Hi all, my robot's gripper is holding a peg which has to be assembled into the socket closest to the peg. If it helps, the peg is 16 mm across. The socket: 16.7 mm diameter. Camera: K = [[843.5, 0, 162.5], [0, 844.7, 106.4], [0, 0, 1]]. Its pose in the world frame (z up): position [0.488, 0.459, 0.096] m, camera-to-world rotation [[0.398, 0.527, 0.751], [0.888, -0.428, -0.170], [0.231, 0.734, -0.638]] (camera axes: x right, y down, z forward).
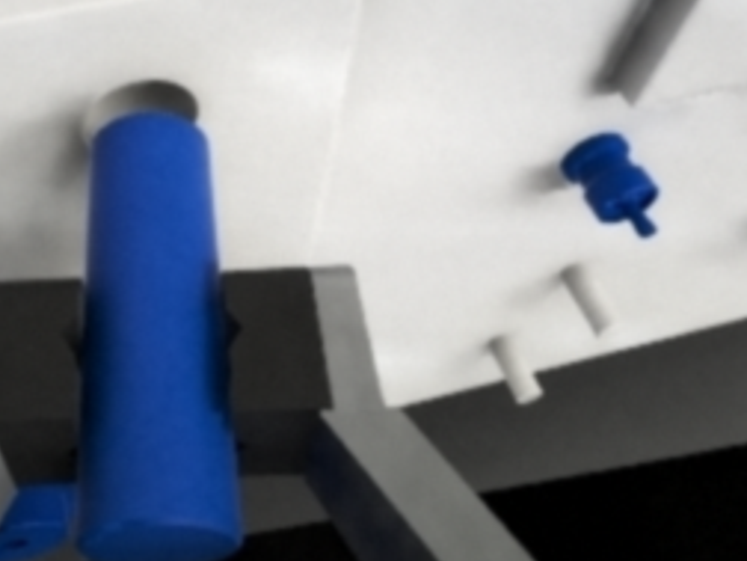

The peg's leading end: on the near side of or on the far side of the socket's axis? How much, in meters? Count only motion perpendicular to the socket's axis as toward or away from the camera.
Near side, 0.0033 m
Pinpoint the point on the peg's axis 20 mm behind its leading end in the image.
(152, 280)
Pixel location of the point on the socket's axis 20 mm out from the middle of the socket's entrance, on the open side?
(174, 239)
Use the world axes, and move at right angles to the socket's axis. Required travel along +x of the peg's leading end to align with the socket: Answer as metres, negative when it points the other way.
0.0032
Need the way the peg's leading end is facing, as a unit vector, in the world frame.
[0.10, 0.18, -0.98]
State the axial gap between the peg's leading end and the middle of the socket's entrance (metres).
0.0076 m
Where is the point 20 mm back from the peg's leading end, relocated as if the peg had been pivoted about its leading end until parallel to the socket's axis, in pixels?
(186, 278)
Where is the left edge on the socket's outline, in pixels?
(83, 139)
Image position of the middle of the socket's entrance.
(140, 122)
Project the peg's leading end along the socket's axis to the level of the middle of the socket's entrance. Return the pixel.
(137, 107)
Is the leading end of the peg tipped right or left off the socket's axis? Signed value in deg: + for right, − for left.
11
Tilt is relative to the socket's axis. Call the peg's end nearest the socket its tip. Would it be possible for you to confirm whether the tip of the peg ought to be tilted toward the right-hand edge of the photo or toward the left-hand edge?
It ought to be tilted toward the left-hand edge.
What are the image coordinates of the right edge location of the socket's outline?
(197, 106)
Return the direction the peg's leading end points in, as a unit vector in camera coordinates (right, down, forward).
[-0.03, -0.74, 0.67]
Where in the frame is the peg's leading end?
(149, 149)
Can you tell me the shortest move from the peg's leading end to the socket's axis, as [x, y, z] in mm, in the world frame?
[3.2, -1.0, 0.0]
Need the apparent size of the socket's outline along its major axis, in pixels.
117 px
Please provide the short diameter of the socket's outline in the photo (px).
74 px
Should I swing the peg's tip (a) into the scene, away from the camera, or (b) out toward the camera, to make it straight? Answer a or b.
b
